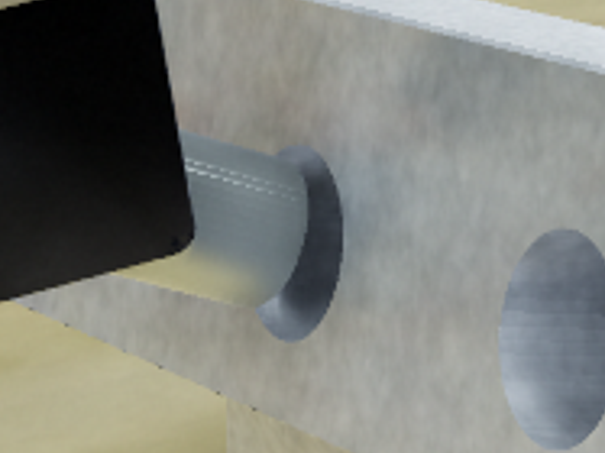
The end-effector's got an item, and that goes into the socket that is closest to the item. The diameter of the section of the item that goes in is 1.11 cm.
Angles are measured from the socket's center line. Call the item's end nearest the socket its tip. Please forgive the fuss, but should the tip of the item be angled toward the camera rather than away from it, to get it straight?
No
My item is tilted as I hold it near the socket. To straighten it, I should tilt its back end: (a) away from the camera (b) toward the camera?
b
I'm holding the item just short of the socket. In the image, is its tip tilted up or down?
Down
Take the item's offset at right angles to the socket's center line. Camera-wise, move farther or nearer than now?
Farther
